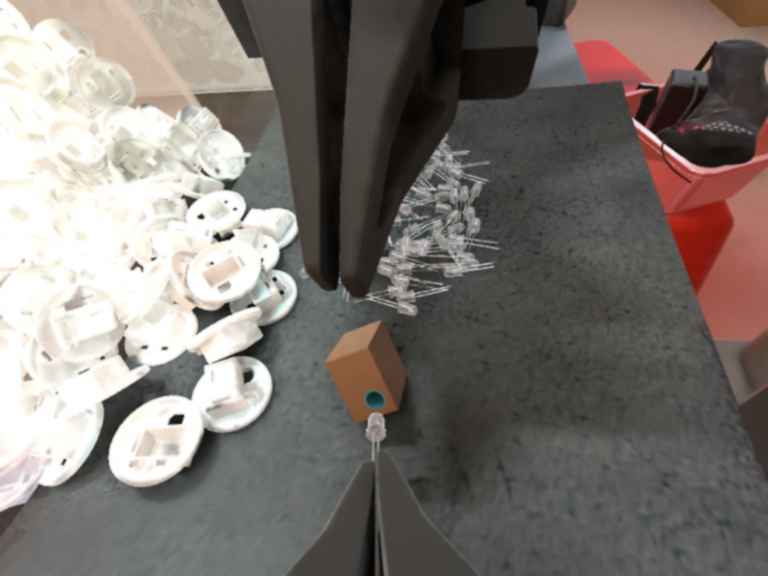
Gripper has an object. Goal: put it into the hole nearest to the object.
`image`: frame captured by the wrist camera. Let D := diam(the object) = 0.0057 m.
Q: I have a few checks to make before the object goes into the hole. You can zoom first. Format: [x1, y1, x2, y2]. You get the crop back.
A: [290, 340, 460, 510]
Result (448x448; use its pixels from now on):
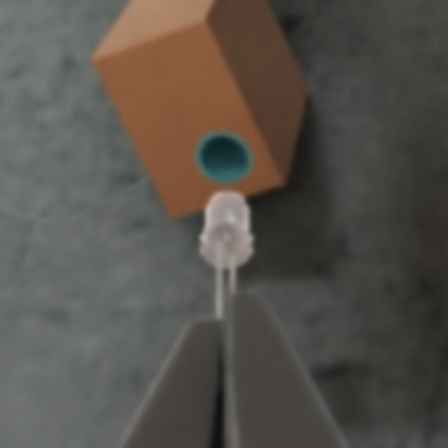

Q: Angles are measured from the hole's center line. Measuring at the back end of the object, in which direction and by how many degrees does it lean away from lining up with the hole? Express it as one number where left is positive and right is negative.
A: -9.1°

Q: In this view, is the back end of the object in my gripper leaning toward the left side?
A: No

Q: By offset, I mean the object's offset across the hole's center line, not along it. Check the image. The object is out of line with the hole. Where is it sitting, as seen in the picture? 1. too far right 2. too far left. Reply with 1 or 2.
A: 1

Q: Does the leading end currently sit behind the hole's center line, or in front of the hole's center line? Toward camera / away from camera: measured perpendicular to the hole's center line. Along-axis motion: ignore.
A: in front

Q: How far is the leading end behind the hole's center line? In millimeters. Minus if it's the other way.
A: -4
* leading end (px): (228, 201)
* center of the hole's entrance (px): (224, 158)
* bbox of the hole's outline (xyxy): [200, 136, 247, 179]
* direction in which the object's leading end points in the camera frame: [0.01, -0.28, 0.96]
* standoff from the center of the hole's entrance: 14 mm
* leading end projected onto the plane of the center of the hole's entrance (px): (248, 138)
